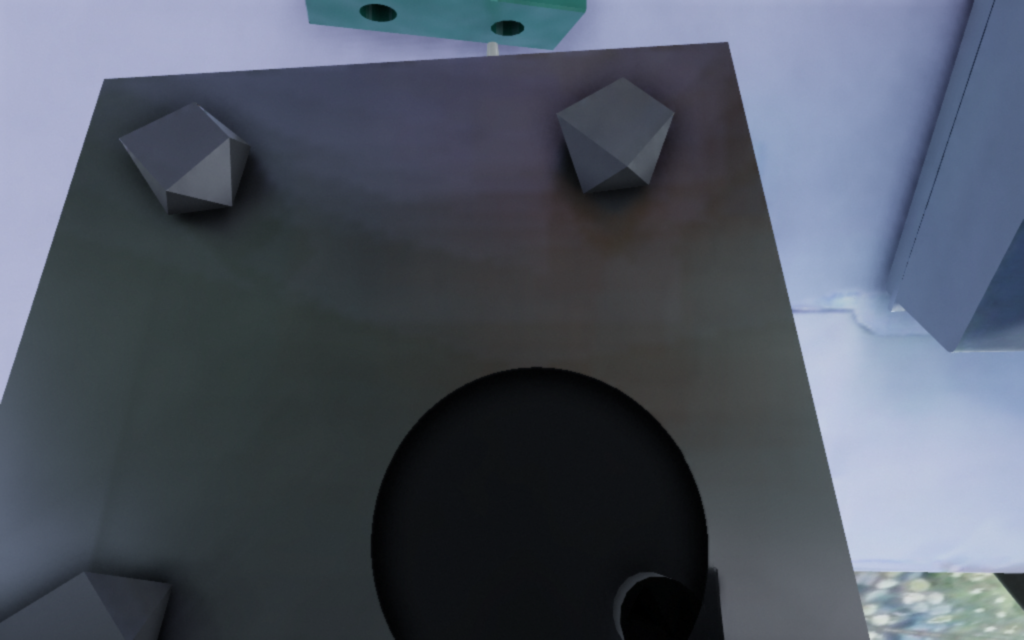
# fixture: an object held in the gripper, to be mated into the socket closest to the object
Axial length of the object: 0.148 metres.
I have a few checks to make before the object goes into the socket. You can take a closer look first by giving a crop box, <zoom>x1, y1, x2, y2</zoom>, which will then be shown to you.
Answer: <zoom>430, 0, 550, 120</zoom>
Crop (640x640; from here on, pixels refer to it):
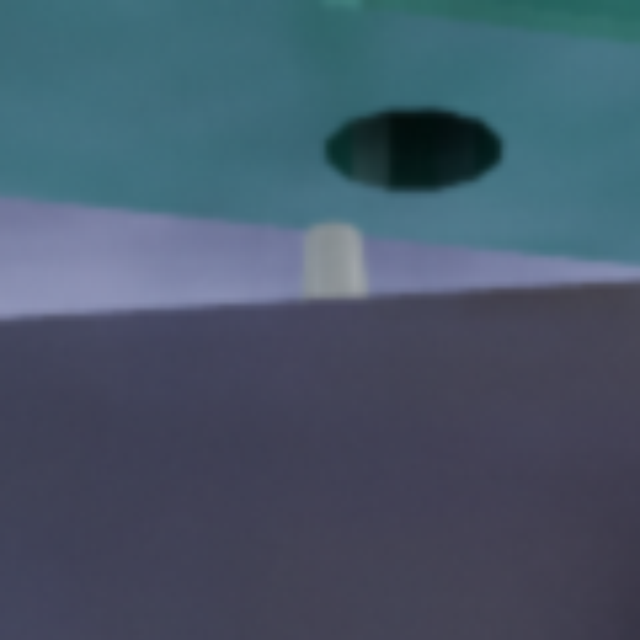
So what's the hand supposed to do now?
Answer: Tilt the object's rear end 6 degrees away from the camera, pivoting on its leading end. Move the object 3.0 mm right. Then guide it straight in.
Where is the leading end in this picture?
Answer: (332, 236)
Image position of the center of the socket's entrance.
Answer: (413, 151)
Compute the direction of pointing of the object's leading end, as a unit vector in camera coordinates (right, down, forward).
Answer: [-0.04, -1.00, 0.02]
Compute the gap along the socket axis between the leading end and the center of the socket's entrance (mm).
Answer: 3.0
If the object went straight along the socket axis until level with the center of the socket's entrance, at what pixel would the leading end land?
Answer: (331, 151)
